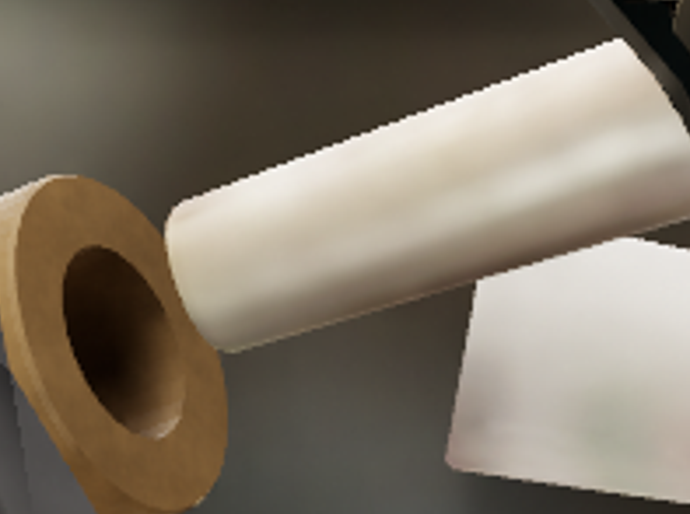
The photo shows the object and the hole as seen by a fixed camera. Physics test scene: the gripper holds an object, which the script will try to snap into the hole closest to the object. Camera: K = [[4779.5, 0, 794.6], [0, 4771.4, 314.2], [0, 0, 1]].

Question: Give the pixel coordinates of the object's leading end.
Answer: (196, 281)
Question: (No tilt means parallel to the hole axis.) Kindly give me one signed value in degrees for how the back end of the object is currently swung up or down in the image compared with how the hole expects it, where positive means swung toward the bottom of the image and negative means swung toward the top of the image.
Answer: +4°
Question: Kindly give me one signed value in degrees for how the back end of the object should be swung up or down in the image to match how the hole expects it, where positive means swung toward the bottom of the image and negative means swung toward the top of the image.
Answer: -4°
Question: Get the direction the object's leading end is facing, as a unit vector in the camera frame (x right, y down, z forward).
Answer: [-0.94, 0.31, 0.17]
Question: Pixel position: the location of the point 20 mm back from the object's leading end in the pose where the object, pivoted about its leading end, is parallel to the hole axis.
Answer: (396, 199)
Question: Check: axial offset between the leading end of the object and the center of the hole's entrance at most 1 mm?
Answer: No
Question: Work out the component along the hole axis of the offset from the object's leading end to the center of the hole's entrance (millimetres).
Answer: 6.6
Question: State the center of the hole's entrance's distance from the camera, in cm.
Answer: 40.2 cm
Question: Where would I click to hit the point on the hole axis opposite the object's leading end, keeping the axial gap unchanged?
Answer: (188, 315)
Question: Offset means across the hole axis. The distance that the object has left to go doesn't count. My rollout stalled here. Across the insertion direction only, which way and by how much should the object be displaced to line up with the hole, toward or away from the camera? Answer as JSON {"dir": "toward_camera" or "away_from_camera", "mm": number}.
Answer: {"dir": "toward_camera", "mm": 3.5}
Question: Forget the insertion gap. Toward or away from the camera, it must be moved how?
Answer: Toward the camera
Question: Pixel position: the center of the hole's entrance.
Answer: (124, 341)
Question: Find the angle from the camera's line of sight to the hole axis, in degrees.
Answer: 60
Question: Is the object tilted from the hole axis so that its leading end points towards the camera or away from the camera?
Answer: Towards
